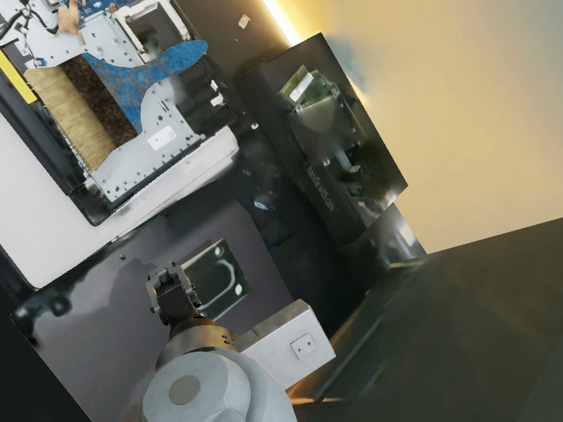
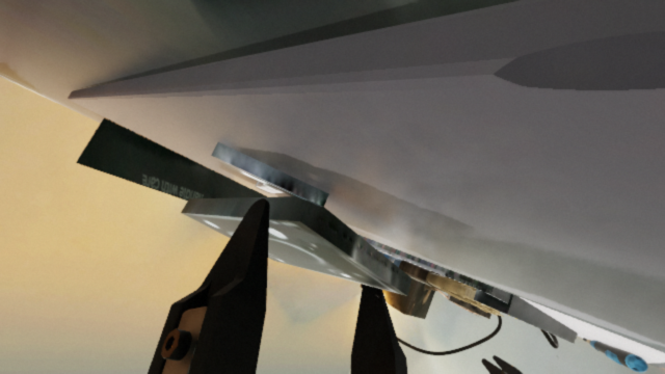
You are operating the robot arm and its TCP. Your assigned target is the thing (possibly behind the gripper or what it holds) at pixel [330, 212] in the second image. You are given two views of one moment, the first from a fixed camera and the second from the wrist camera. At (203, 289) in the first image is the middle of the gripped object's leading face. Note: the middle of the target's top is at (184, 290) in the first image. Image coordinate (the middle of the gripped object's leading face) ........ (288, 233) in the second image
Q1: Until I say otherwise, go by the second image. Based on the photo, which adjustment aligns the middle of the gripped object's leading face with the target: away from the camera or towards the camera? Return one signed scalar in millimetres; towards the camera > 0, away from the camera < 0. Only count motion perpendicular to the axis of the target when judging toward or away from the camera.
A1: 1.4
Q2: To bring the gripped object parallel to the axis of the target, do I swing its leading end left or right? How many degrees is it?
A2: Right, 1°
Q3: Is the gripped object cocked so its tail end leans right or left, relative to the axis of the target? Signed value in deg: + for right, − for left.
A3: 1
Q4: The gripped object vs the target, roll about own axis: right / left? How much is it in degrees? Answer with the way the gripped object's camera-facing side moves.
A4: Left, 4°
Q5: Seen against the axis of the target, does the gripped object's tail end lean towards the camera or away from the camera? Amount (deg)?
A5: Towards, 14°
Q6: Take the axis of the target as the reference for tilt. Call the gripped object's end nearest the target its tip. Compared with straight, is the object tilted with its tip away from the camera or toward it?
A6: It's tilted with its tip away from the camera.
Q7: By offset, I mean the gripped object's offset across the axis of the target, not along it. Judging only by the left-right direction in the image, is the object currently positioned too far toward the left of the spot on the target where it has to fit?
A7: Yes
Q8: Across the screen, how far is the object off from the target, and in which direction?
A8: 13.8 mm to the left
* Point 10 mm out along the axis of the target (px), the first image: (189, 288)
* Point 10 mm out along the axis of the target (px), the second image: (322, 231)
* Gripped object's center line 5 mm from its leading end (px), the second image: (284, 243)
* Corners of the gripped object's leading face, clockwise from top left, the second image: (180, 194), (311, 197), (411, 278), (279, 249)
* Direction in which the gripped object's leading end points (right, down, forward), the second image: [0.34, -0.85, 0.40]
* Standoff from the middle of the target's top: 16.7 mm
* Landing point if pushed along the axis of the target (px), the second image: (303, 200)
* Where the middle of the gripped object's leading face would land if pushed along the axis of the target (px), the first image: (196, 292)
